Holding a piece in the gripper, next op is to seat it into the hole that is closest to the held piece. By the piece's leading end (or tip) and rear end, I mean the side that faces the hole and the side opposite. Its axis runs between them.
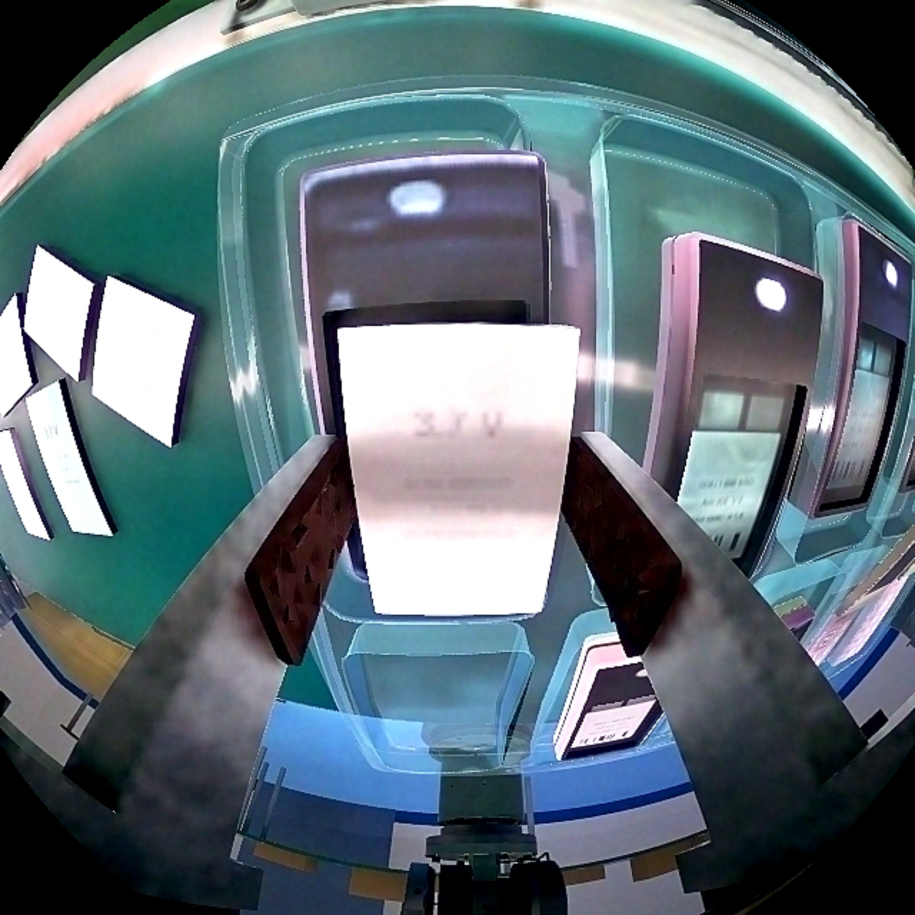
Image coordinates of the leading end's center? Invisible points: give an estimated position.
(458, 489)
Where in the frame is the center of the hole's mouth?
(431, 459)
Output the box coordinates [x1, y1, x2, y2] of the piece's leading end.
[344, 326, 572, 600]
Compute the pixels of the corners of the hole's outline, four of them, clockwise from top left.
(320, 310), (531, 298), (521, 574), (362, 574)
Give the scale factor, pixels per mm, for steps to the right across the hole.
4.4
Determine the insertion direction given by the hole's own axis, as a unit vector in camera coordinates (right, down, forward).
[0.03, -0.40, 0.92]
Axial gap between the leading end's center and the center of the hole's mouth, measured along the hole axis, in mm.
8.7 mm
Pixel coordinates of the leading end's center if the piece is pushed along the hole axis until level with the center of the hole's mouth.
(459, 471)
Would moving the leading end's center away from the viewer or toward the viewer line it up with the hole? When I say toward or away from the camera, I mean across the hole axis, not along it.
toward
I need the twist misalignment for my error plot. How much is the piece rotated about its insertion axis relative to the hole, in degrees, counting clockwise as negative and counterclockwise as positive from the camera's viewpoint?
-2°
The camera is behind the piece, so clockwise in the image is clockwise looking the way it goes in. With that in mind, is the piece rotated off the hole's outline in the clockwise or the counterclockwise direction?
It's rotated off in the clockwise direction.
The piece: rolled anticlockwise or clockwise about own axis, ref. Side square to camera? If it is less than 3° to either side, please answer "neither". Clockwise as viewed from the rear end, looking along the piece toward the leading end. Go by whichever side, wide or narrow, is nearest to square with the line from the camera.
neither
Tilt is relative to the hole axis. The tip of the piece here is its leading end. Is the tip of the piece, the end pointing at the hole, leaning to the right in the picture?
No
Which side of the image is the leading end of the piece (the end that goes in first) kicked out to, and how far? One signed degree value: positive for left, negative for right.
2°
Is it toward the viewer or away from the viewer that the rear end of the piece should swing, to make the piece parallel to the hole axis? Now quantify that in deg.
toward, 1°
